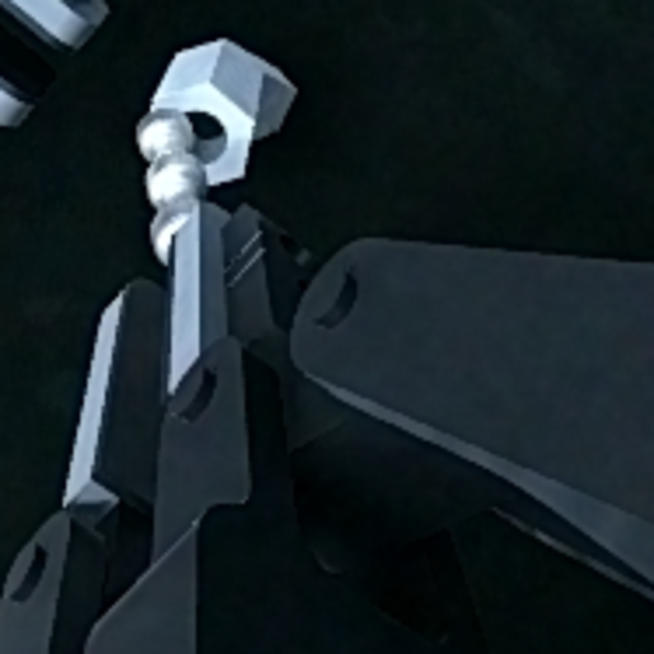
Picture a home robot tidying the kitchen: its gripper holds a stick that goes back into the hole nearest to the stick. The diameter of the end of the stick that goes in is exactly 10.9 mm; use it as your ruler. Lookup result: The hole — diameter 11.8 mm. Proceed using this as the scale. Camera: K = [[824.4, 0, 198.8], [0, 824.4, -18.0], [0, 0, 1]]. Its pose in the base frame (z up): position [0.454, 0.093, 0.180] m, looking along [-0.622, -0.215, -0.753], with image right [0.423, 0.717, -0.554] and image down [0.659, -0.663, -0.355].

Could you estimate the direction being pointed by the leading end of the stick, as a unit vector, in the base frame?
[-0.87, -0.09, -0.48]
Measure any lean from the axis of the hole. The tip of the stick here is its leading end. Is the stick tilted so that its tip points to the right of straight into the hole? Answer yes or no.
no
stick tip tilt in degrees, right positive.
-18.8
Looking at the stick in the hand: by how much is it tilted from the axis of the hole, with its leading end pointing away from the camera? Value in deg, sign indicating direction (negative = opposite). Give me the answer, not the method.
-3.0
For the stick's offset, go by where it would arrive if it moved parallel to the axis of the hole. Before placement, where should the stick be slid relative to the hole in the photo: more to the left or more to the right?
It should be slid more to the right.
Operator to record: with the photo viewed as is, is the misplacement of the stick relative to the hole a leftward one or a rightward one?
Leftward
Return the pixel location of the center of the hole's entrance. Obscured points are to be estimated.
(198, 138)
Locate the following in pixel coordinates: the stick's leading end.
(164, 131)
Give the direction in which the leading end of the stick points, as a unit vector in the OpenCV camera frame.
[-0.17, -0.35, 0.92]
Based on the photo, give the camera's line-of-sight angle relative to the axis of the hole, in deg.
23.4 deg
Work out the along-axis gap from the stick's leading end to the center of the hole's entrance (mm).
2.0 mm
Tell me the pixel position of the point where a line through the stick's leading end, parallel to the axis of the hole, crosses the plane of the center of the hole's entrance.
(165, 127)
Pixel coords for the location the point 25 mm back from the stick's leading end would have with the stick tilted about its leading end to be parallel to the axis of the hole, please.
(139, 186)
